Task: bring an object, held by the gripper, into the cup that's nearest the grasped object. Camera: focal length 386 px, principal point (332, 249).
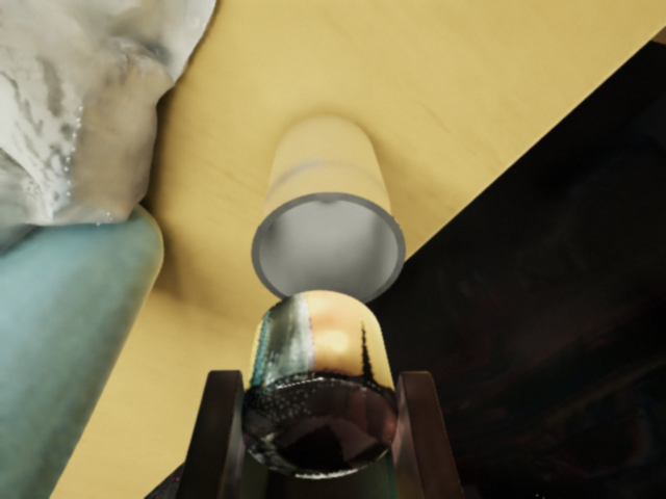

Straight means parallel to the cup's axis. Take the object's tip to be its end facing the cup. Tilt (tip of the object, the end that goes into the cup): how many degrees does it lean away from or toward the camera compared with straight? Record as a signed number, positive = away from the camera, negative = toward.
10°

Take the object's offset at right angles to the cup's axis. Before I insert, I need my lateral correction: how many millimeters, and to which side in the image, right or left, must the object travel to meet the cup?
4.1 mm, right

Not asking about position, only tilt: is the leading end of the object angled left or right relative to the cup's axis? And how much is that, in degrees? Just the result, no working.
left, 1°

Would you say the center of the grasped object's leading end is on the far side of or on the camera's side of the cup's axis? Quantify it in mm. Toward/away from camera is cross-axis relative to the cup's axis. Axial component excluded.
camera's side, 0.6 mm

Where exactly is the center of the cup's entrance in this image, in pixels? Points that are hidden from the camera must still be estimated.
(328, 258)

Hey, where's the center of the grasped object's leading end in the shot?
(318, 340)

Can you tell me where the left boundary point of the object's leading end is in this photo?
(255, 343)

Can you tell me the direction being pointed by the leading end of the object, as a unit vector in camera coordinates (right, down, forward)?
[-0.05, -0.48, 0.88]

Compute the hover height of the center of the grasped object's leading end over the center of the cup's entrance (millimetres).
38.7 mm

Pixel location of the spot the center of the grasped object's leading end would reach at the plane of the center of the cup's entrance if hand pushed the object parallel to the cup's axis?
(317, 257)

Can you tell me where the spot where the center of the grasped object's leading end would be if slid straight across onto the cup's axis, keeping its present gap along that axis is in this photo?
(332, 341)

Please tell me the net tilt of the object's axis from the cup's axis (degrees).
10°
